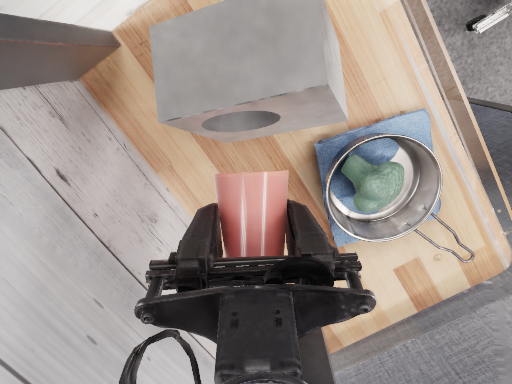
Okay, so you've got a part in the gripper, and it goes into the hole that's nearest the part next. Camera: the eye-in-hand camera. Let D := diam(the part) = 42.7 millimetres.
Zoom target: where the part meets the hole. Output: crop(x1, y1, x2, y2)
crop(140, 80, 370, 310)
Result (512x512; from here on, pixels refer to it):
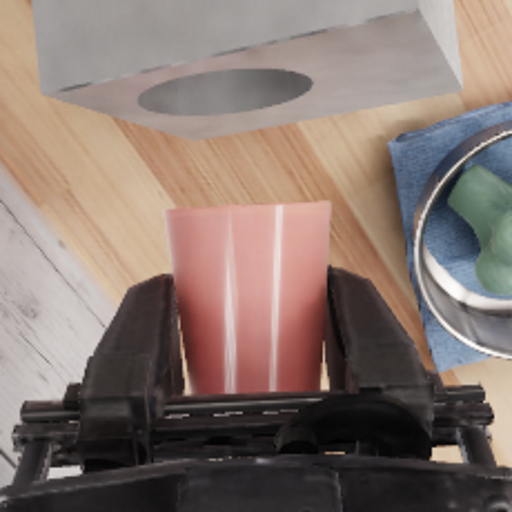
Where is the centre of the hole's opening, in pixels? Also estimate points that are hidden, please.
(225, 94)
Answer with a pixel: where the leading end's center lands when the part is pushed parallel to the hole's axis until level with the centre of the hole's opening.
(234, 90)
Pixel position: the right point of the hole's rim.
(312, 85)
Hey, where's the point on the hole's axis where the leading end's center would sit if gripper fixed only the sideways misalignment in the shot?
(237, 207)
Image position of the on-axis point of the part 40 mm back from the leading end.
(254, 360)
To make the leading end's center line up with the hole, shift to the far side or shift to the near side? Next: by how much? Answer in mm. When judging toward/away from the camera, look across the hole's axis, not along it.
Can't tell exactly from this view: probably between 0.0 mm and 10.0 mm to the far side. A closer look or another angle would help.
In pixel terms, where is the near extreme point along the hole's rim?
(222, 70)
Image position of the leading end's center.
(247, 205)
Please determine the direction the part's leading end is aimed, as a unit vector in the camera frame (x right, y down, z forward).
[-0.05, -1.00, -0.05]
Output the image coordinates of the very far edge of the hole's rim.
(228, 114)
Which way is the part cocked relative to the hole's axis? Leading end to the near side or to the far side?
near side
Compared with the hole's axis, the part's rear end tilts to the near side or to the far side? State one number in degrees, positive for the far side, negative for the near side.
5.5
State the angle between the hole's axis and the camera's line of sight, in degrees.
75.9 deg
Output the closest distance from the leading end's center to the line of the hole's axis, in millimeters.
4.0 mm
